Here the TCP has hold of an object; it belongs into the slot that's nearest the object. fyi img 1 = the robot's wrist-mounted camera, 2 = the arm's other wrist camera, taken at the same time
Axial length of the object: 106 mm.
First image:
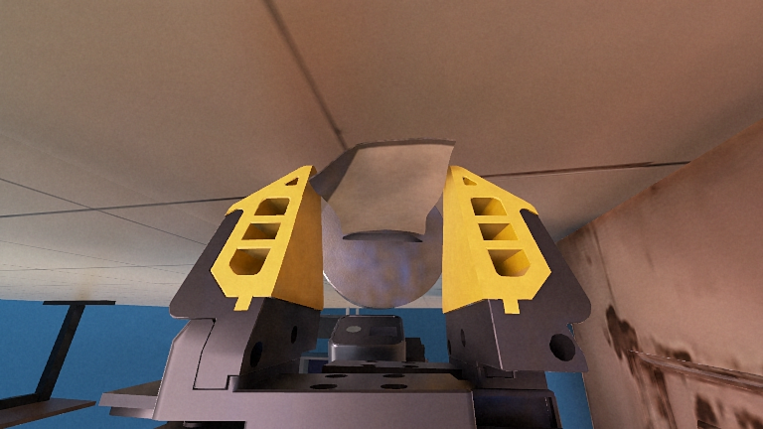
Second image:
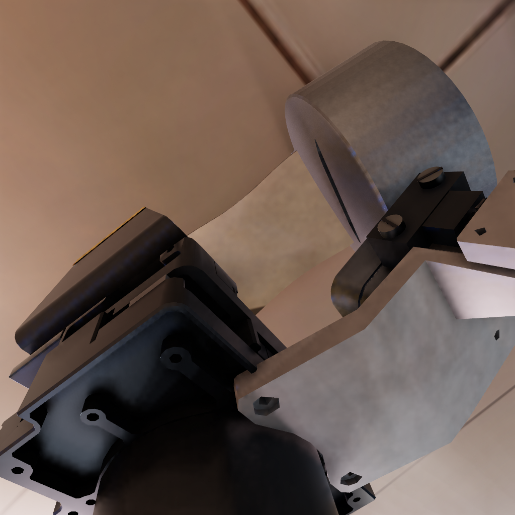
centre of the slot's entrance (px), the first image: (383, 237)
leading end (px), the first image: (383, 232)
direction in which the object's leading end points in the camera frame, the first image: [0.00, 0.35, 0.94]
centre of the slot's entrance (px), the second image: (337, 193)
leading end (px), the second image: (326, 198)
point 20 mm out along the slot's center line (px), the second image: (300, 216)
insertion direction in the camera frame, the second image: [0.85, -0.52, -0.04]
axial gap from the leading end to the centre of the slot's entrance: 4.7 mm
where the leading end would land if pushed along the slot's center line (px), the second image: (335, 192)
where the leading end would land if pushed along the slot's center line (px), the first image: (382, 233)
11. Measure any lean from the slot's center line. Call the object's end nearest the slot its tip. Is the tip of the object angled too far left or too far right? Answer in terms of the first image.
Too far right
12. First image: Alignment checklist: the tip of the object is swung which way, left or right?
right
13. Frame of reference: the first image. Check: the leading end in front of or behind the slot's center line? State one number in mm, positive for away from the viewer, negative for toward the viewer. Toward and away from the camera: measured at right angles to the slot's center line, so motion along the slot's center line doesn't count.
2.2
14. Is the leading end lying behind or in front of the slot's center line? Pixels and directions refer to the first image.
behind
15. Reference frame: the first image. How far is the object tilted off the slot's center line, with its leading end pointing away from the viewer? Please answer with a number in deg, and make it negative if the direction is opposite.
2
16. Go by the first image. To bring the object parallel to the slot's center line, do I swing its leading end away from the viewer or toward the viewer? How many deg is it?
2° toward
